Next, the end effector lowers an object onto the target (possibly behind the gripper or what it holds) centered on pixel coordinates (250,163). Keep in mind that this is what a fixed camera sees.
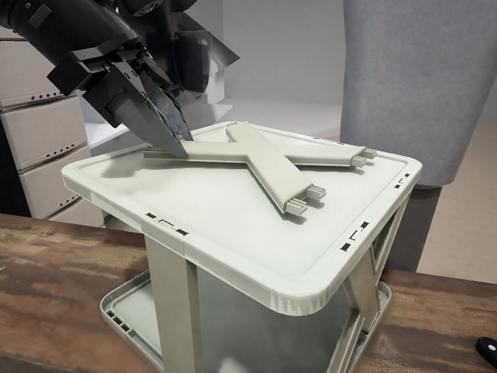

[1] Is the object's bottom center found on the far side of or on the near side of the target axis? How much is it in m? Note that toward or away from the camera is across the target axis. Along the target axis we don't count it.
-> Hard to tell from this view: somewhere between 0.0000 m and 0.0110 m to the far side. I'd look again from closer, or from another side.
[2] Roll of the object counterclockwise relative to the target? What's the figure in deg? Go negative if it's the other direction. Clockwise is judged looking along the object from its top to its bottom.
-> -0.2
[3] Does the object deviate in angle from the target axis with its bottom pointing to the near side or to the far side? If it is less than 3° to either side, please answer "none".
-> none
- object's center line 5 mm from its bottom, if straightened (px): (259, 152)
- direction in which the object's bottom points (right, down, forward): [-0.02, 0.90, 0.43]
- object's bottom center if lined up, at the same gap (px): (250, 158)
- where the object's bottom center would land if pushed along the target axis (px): (259, 162)
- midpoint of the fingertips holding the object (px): (190, 151)
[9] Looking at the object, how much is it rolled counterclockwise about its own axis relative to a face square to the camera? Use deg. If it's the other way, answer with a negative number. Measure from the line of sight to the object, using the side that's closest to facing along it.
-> -35.8
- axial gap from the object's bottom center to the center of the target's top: 0.0048 m
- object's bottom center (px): (259, 157)
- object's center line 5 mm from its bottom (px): (259, 152)
